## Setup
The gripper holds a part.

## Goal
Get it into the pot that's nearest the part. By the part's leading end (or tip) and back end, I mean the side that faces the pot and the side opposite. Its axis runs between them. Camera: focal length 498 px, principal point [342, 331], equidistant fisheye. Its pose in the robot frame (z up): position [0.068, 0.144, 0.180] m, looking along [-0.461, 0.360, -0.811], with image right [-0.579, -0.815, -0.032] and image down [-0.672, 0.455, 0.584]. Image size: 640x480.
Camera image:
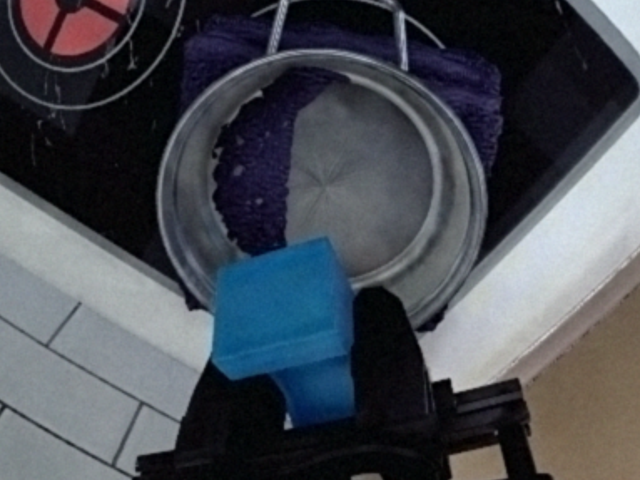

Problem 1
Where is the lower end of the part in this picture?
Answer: [313, 319]
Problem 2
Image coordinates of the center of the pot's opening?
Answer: [318, 220]
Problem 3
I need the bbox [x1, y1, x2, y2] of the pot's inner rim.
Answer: [163, 56, 479, 349]
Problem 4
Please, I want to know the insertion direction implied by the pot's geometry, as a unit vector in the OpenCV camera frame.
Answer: [0.03, -0.58, 0.81]
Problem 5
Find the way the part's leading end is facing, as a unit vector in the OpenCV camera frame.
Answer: [-0.09, -0.82, 0.56]
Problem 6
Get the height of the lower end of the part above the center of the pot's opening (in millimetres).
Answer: 15 mm
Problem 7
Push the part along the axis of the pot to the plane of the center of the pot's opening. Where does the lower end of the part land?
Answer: [317, 292]
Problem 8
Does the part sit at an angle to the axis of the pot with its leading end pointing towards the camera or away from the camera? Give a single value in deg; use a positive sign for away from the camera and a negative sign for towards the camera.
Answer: -19
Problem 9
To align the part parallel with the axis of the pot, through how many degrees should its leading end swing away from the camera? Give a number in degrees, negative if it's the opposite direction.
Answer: 19
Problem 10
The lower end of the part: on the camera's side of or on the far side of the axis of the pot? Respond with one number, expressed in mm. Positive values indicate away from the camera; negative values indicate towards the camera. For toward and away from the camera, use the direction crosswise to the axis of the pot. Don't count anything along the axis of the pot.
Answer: 24
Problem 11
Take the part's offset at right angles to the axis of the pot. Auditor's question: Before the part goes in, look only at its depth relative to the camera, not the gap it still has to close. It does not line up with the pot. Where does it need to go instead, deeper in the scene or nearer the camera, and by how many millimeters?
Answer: Nearer the camera, 24 mm
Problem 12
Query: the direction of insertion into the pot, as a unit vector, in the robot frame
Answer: [0.00, 0.00, -1.00]
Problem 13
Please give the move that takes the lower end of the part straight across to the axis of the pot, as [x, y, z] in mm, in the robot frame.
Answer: [19.2, -14.7, 0.0]
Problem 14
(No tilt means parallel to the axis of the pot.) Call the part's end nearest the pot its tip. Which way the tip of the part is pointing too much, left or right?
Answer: It points too much to the left.
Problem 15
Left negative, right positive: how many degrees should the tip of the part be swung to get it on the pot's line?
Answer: 10°
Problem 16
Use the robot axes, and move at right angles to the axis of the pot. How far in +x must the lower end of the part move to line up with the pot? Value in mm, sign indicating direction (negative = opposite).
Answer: 19
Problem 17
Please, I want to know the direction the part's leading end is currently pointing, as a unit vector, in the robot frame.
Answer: [0.34, -0.10, -0.93]
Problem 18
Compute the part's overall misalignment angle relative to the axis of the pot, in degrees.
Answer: 21 degrees
